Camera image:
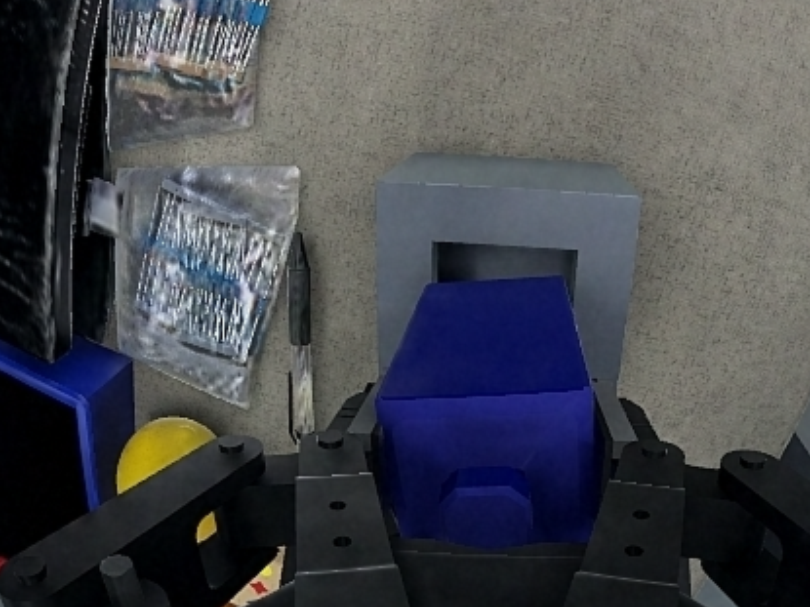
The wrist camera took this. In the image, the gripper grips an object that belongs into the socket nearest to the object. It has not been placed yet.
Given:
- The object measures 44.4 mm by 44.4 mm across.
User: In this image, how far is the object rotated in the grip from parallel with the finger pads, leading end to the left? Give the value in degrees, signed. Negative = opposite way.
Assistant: -1
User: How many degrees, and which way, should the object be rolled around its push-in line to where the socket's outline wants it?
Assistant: 7° clockwise.
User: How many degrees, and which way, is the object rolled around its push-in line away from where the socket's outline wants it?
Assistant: 7° counterclockwise.
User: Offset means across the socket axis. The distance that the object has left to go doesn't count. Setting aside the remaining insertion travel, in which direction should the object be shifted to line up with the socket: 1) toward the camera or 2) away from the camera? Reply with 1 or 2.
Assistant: 1
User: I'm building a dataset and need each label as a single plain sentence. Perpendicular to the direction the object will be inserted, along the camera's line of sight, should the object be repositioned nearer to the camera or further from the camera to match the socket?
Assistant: It should be repositioned nearer to the camera.
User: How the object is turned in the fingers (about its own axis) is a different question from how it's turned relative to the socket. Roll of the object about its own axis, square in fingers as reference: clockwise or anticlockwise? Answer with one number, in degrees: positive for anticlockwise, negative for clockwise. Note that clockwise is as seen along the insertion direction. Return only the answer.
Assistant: 6
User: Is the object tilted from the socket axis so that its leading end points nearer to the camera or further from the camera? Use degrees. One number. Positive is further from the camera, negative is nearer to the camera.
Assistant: 2
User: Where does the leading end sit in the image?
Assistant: (499, 343)
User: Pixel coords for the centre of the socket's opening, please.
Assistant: (501, 313)
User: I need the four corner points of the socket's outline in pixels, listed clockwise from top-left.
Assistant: (431, 240), (579, 249), (565, 380), (430, 371)
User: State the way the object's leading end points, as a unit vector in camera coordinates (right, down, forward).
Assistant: [0.01, -0.26, 0.96]
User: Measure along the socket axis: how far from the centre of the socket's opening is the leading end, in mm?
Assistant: 14.2 mm
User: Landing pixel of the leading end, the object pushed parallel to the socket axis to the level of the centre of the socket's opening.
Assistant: (500, 326)
